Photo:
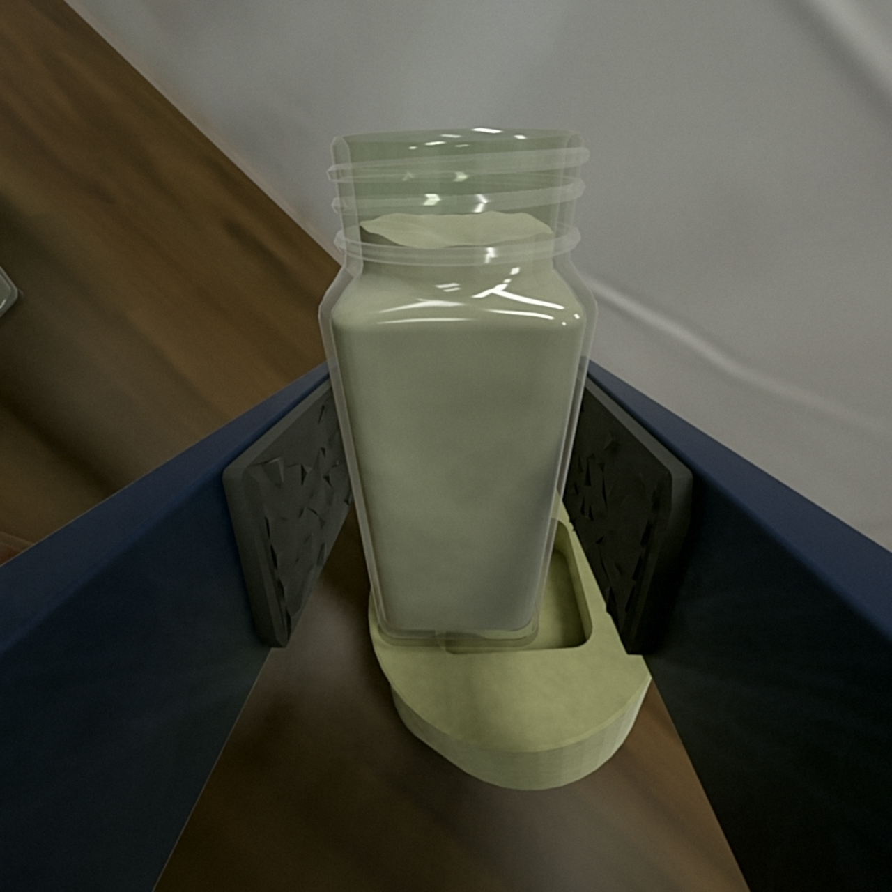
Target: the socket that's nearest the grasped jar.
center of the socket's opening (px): (506, 578)
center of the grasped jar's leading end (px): (457, 576)
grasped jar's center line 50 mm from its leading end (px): (456, 427)
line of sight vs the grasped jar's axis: 37 degrees
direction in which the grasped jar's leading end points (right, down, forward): [0.02, 0.82, 0.57]
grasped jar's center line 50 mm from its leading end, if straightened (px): (420, 444)
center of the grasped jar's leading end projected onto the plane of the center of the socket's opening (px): (461, 589)
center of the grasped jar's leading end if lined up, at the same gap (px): (504, 563)
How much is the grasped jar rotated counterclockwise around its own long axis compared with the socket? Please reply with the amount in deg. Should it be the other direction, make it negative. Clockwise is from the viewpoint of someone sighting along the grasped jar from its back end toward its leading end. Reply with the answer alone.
0
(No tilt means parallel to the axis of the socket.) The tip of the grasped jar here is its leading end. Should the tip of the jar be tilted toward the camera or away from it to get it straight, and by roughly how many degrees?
Away from the camera, 5°
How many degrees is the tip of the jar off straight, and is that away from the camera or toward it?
5°, toward the camera
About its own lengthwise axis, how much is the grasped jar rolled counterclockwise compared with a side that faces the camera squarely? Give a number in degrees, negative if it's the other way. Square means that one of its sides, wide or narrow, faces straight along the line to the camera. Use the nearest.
0
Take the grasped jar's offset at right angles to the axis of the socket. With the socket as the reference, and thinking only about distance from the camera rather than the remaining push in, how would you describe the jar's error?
Closer to the camera than the target
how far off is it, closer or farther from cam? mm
closer, 1 mm
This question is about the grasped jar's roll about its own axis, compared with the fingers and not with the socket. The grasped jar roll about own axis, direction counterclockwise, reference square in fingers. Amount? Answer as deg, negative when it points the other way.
1
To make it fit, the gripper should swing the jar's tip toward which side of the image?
Right
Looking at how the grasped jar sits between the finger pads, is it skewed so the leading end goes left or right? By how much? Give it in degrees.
0 degrees
